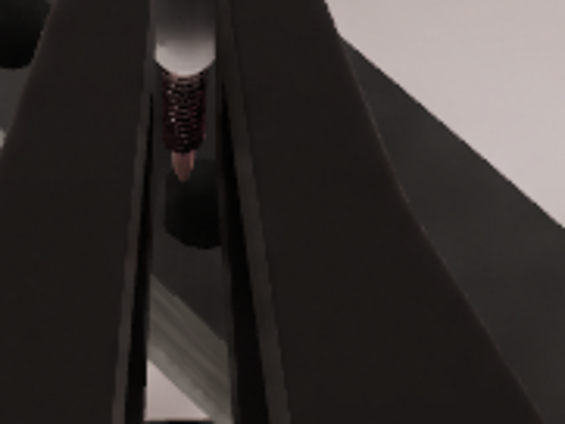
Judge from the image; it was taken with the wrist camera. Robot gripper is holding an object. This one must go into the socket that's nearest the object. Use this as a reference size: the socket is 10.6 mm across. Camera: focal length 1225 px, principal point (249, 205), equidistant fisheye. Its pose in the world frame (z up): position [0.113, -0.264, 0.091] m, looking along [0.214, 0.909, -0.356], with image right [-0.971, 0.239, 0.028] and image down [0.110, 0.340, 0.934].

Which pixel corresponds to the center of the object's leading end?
(183, 178)
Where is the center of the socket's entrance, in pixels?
(205, 203)
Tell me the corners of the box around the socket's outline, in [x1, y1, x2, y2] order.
[157, 159, 252, 248]
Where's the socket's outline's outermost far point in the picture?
(207, 158)
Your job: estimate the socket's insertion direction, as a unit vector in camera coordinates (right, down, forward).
[-0.06, 0.36, 0.93]
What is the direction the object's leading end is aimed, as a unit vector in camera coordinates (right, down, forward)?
[-0.05, 0.46, 0.88]
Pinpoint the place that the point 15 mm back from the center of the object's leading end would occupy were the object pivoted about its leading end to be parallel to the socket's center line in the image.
(185, 114)
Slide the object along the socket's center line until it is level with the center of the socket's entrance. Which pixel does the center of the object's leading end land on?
(181, 220)
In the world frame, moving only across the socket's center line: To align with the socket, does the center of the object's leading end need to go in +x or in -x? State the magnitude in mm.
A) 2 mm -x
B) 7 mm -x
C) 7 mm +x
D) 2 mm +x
A
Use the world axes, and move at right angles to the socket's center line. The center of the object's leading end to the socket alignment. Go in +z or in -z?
-z
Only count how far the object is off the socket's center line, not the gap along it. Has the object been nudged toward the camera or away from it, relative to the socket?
Toward it
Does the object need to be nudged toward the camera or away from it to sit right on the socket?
Away from it
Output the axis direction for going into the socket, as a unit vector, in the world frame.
[0.30, 0.95, 0.00]
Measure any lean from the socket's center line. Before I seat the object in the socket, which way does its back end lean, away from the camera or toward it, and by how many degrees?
Away from the camera, by 7 degrees.
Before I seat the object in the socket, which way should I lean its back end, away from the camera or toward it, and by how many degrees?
Toward the camera, by 7 degrees.
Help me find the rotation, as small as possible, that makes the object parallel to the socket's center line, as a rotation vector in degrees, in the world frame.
[-6, 2, 0]
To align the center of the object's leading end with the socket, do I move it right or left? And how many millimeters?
right, 2 mm
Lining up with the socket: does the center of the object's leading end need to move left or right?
right
